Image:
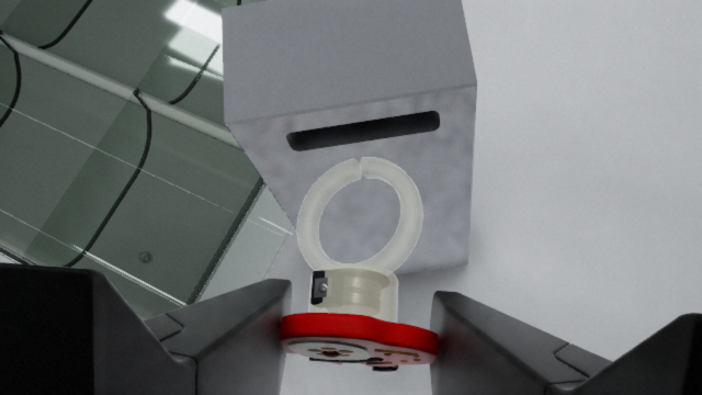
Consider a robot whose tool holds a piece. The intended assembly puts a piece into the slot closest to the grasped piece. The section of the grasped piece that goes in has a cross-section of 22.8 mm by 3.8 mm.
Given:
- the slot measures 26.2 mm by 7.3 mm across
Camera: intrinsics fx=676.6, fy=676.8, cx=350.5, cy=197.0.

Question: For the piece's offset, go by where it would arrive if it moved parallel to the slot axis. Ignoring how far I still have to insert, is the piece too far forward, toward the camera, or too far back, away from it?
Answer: It's too far back.
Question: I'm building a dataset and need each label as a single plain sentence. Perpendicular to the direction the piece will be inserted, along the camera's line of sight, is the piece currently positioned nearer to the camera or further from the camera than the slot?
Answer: It is positioned further from the camera.
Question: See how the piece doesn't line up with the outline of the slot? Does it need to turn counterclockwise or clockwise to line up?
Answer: clockwise
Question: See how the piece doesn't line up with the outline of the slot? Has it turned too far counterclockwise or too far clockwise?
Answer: counterclockwise
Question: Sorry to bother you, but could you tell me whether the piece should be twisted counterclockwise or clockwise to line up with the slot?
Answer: Clockwise
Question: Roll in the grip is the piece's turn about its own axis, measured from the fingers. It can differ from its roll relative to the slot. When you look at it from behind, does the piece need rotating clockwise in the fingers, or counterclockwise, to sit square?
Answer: clockwise
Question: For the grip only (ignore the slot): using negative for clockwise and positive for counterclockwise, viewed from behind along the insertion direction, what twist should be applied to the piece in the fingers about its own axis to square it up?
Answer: -27°
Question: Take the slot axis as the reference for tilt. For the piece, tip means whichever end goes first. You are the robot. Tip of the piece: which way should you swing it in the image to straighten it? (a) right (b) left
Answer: b
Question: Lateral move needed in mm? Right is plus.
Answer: 0.9 mm
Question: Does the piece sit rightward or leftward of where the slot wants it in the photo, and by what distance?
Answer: Leftward, 0.9 mm
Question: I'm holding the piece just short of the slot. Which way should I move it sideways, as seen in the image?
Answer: Right.
